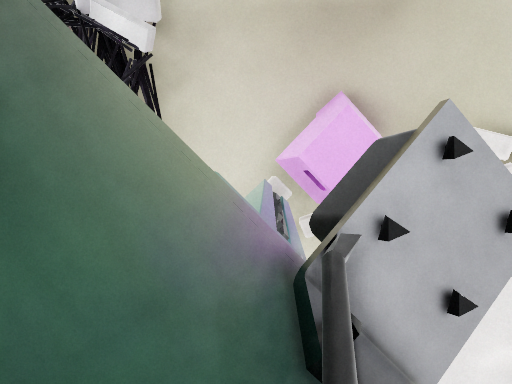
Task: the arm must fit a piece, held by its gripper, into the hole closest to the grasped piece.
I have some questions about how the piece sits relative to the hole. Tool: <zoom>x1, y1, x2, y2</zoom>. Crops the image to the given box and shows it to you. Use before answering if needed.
<zoom>240, 130, 350, 240</zoom>
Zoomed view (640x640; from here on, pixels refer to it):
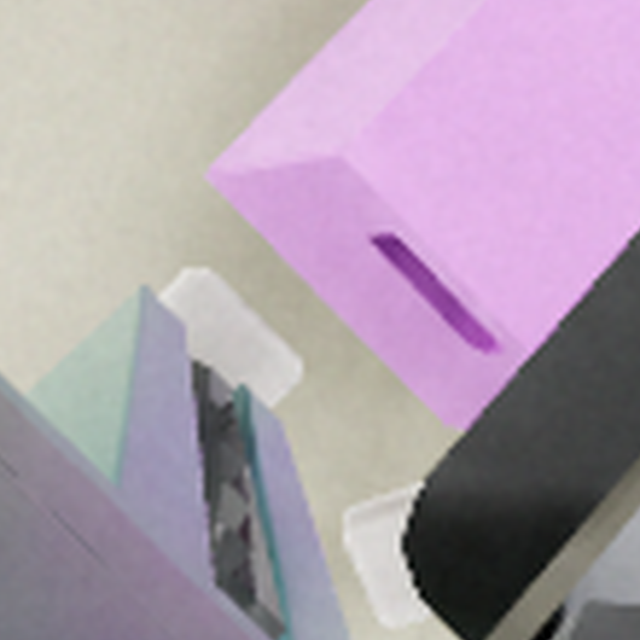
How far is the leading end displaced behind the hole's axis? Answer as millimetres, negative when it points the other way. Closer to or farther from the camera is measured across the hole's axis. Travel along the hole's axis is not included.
9.7
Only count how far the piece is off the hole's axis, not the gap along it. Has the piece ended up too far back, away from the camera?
Yes
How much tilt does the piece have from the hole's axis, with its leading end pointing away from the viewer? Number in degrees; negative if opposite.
-4.2
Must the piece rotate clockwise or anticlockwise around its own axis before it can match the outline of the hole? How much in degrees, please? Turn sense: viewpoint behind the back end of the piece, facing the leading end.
clockwise, 1.8 degrees
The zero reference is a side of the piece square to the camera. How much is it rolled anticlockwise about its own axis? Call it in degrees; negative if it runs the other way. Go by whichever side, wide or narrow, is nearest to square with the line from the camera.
-10.4
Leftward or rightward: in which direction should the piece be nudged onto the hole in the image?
Rightward
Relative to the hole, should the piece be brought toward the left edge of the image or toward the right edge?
It should be brought toward the right edge.
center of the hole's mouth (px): (436, 294)
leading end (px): (251, 315)
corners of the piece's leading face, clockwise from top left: (191, 261), (206, 263), (312, 369), (294, 364)
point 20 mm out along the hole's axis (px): (230, 513)
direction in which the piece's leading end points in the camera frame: [0.69, -0.72, 0.05]
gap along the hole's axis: 7.7 mm
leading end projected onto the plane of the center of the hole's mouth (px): (325, 236)
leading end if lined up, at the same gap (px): (358, 377)
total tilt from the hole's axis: 4.2 degrees
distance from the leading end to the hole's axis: 12.7 mm
